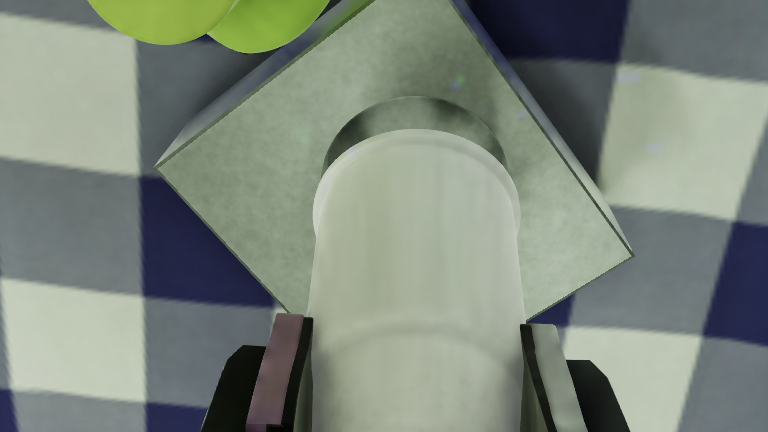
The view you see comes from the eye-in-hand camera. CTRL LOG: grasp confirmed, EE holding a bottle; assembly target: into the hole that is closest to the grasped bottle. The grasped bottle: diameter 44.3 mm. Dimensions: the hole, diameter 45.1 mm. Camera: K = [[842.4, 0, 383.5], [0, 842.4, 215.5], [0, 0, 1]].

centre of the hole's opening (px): [414, 187]
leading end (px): [416, 215]
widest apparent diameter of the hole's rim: 189 px
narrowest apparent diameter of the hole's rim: 173 px
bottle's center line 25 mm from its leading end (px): [415, 295]
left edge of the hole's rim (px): [320, 188]
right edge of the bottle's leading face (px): [519, 214]
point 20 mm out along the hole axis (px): [415, 222]
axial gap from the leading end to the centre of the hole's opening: 20.9 mm
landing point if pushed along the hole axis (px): [415, 178]

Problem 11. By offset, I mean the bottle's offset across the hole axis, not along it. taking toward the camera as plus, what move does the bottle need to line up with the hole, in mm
-2.2 mm

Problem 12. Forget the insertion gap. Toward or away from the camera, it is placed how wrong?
Too much toward the camera

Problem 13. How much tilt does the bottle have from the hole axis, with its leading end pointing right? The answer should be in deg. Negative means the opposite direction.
0.5

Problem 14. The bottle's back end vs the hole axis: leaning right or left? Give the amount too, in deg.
0.5° left

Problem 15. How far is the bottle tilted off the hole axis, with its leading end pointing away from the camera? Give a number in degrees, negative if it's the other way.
-13.6

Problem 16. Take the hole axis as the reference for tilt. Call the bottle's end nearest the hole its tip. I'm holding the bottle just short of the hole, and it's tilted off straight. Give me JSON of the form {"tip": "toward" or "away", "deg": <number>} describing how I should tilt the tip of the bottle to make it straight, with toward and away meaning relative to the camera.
{"tip": "away", "deg": 13.6}
